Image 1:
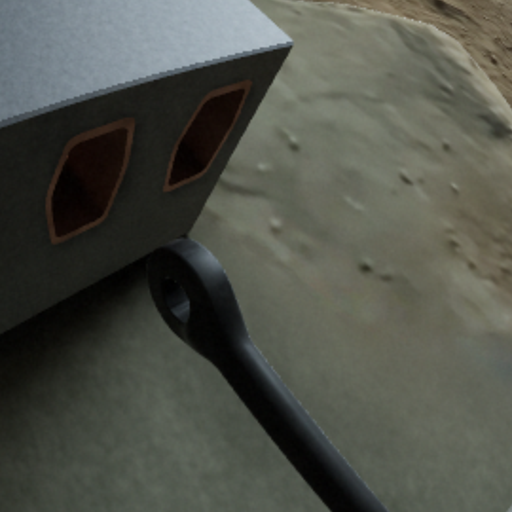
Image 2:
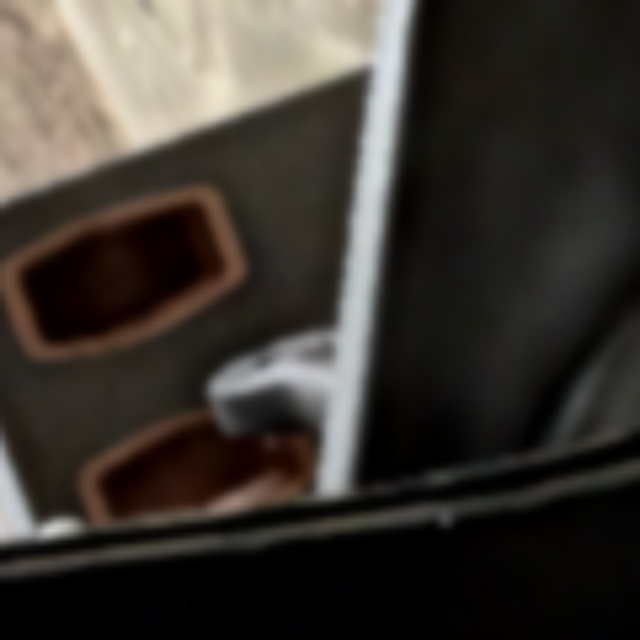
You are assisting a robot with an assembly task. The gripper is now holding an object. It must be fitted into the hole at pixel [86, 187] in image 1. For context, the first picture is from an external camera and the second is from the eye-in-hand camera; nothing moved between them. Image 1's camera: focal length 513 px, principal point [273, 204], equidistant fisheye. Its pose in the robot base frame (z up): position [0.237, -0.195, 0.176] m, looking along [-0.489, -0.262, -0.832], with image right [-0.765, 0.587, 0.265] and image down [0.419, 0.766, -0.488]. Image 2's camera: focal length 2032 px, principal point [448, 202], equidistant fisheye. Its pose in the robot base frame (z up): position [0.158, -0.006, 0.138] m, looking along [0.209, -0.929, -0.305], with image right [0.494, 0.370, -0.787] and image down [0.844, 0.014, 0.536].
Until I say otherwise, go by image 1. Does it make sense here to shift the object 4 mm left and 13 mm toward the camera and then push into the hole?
Not yet. Tilt the object's back end 3° right, pivoting on its leading end. Then make that move, and slide it straight in.
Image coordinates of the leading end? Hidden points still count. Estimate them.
[160, 249]
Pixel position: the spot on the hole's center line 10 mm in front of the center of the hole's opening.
[121, 235]
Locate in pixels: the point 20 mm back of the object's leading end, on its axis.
[227, 343]
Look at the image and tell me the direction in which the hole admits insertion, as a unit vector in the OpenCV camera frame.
[-0.65, -0.73, 0.22]
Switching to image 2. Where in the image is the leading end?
[270, 375]
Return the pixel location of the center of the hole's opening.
[201, 477]
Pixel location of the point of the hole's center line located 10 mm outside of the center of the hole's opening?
[220, 484]
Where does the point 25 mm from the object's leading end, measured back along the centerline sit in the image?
[346, 387]
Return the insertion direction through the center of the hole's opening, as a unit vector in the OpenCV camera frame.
[-0.33, 0.05, 0.94]
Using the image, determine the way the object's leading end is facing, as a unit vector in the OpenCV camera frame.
[-0.38, 0.03, 0.92]
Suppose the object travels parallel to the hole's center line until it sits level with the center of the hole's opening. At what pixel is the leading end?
[246, 373]
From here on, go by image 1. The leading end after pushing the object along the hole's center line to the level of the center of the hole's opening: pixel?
[123, 201]
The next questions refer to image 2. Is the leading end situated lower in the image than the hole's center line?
no
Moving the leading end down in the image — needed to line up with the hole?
yes
